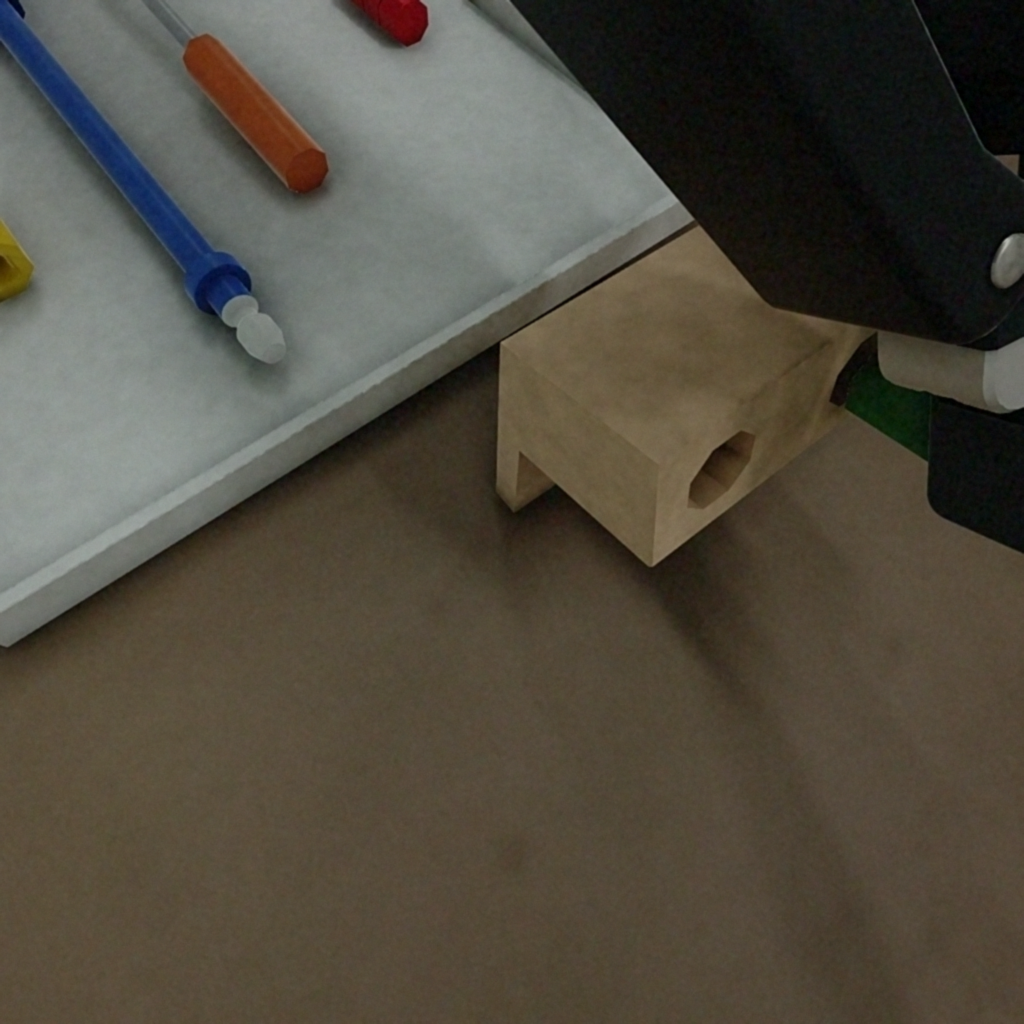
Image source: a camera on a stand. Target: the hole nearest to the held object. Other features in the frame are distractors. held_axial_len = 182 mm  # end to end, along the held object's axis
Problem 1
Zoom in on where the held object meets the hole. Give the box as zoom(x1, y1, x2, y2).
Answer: zoom(800, 260, 970, 430)
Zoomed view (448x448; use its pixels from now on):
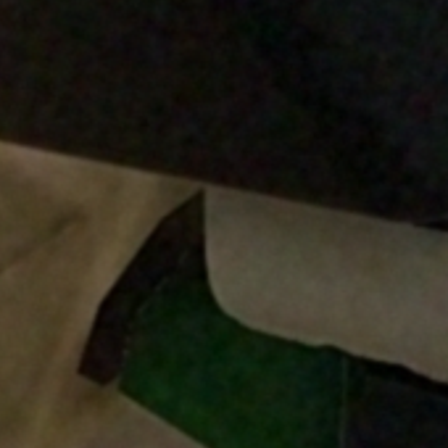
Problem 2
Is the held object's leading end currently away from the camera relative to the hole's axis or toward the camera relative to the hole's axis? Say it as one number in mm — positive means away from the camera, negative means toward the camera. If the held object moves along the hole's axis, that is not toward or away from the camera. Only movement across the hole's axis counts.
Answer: +4
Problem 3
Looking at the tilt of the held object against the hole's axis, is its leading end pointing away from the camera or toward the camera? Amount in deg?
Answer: 12.3° away
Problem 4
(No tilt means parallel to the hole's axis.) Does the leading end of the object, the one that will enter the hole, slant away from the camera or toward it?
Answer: away
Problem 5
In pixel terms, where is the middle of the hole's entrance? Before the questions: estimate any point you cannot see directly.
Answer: (160, 284)
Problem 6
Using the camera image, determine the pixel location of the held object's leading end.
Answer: (199, 315)
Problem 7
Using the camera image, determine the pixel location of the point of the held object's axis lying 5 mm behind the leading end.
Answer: (257, 349)
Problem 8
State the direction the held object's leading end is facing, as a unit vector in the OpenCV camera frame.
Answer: [-0.43, -0.60, 0.68]
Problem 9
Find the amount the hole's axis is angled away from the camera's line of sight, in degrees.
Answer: 71.5
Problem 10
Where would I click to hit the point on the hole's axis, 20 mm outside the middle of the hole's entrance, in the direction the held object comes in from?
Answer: (439, 434)
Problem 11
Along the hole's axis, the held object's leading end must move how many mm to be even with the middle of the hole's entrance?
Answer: 2 mm
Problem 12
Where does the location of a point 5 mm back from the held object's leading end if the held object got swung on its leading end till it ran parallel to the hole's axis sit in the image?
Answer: (264, 350)
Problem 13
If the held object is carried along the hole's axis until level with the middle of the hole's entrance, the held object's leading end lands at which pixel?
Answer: (172, 300)
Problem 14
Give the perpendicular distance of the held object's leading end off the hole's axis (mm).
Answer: 4
